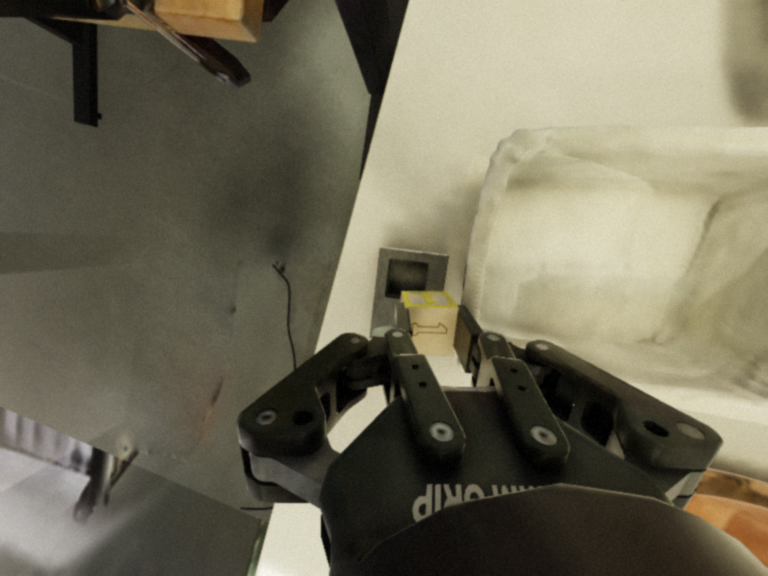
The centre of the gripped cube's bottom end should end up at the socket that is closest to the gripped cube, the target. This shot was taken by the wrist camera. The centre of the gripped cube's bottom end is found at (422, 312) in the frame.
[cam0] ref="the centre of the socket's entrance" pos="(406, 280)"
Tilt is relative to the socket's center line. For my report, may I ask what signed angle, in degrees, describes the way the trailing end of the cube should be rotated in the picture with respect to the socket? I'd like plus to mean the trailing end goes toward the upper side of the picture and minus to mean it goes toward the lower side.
+8.2°
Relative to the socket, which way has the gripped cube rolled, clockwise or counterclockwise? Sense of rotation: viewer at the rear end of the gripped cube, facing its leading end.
Counterclockwise
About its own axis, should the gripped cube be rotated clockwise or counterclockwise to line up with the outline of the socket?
Clockwise
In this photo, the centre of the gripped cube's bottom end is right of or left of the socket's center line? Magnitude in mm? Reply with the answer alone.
Right, 14 mm
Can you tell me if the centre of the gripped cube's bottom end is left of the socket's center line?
No
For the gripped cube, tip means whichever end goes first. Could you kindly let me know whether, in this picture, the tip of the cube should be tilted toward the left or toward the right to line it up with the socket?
The tip should be tilted toward the right.
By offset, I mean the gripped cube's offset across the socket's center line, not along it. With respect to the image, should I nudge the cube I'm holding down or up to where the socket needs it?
up
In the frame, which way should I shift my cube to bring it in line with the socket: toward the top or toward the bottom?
top
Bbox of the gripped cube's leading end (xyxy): [399, 290, 447, 333]
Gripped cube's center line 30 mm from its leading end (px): (429, 332)
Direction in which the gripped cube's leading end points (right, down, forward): [0.00, -0.29, 0.96]
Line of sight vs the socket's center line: 8.7°
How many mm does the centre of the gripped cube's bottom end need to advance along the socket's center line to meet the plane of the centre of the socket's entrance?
Hard to tell from nearly end-on: about 31 to 54 mm. A side view would settle it.
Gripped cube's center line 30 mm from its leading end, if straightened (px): (421, 325)
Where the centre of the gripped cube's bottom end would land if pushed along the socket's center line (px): (424, 301)
